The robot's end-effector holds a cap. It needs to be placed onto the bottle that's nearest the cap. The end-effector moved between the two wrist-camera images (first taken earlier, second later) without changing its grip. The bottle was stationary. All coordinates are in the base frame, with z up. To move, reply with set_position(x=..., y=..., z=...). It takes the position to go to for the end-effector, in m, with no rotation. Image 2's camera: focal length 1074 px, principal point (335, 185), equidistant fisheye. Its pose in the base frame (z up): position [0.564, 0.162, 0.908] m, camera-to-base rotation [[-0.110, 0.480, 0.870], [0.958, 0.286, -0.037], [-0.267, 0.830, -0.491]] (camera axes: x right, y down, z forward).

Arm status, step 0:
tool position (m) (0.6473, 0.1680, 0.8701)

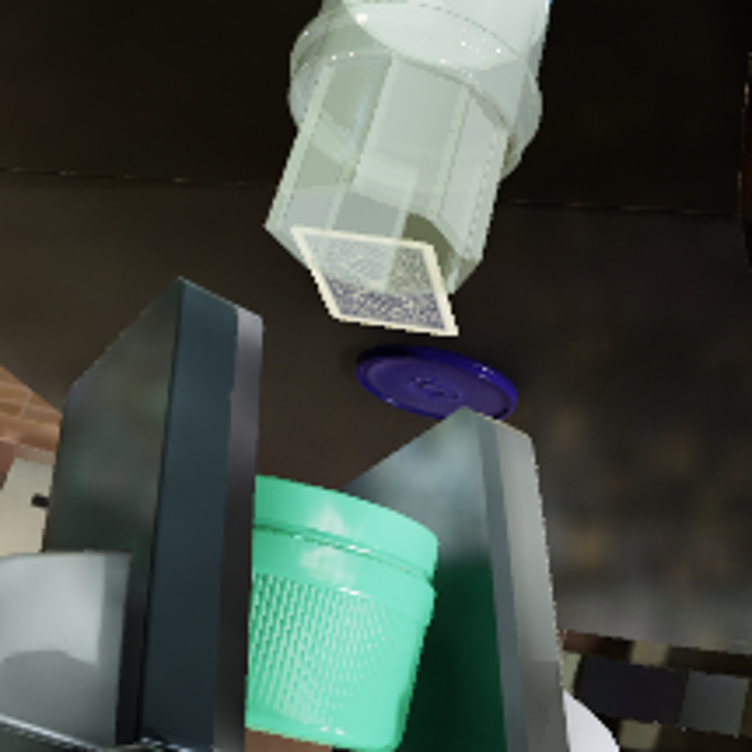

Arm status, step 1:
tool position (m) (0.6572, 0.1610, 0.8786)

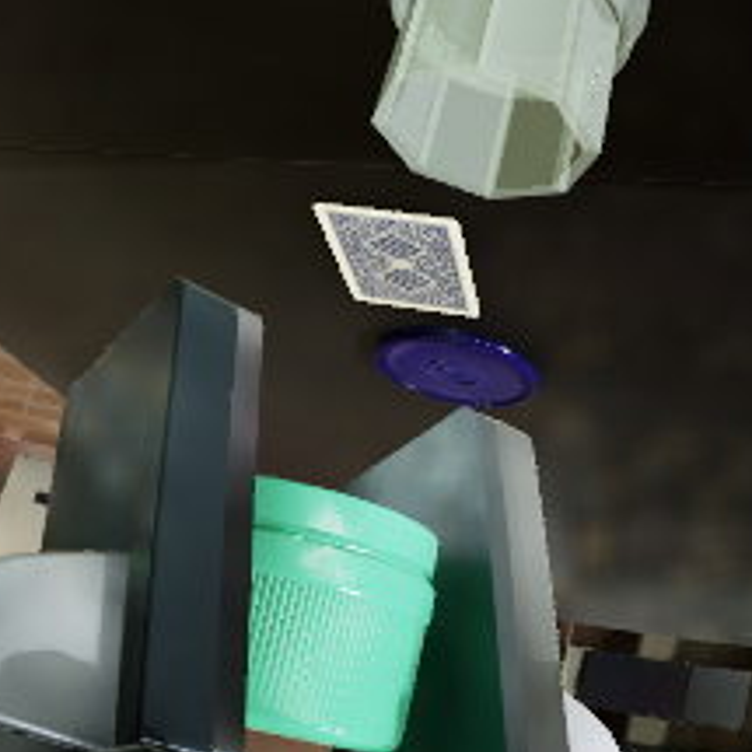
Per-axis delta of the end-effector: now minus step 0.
(0.0099, -0.0070, 0.0085)
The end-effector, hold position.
set_position(x=0.6572, y=0.1610, z=0.8786)
